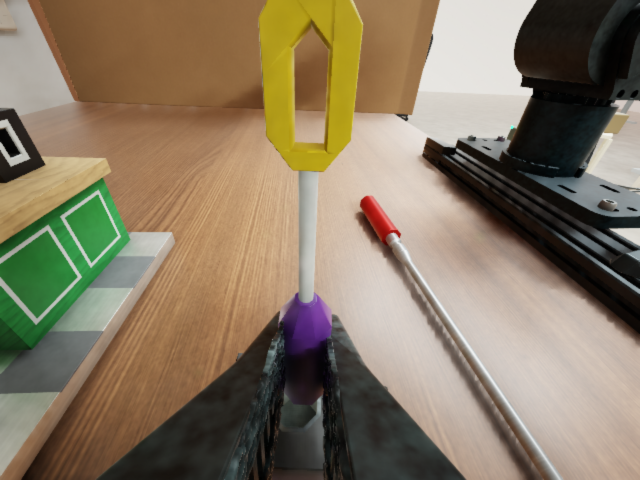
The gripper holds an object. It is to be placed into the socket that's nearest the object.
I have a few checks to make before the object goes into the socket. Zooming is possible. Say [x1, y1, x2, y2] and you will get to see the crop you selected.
[180, 300, 360, 480]
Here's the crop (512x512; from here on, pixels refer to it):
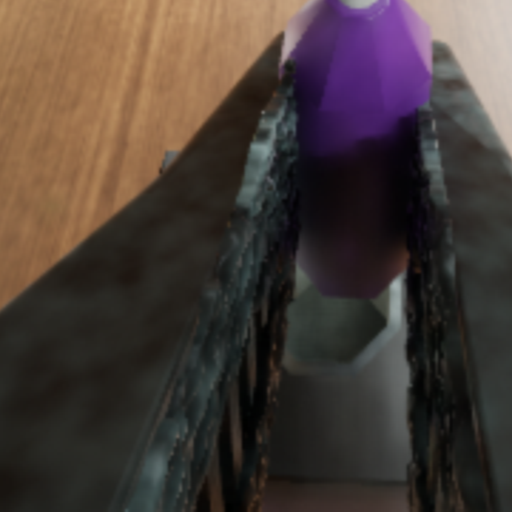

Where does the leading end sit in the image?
(353, 243)

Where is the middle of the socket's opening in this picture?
(329, 291)

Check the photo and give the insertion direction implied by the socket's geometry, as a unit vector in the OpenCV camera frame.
[-0.05, 0.81, 0.58]

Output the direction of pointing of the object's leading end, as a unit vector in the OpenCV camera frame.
[-0.04, 0.83, 0.56]

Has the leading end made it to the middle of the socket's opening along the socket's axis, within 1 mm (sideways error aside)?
no

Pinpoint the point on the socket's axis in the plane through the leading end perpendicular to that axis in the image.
(329, 258)

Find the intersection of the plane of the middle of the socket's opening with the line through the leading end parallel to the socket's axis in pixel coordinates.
(352, 277)

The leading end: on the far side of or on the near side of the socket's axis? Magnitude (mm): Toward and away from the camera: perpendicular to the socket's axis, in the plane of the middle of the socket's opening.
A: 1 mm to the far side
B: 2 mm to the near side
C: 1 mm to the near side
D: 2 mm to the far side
D

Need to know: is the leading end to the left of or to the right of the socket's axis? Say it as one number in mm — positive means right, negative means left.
3

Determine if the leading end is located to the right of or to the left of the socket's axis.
right

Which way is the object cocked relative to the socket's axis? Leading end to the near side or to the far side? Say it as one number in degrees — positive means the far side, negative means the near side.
-1

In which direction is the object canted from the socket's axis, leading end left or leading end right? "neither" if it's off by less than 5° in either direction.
neither
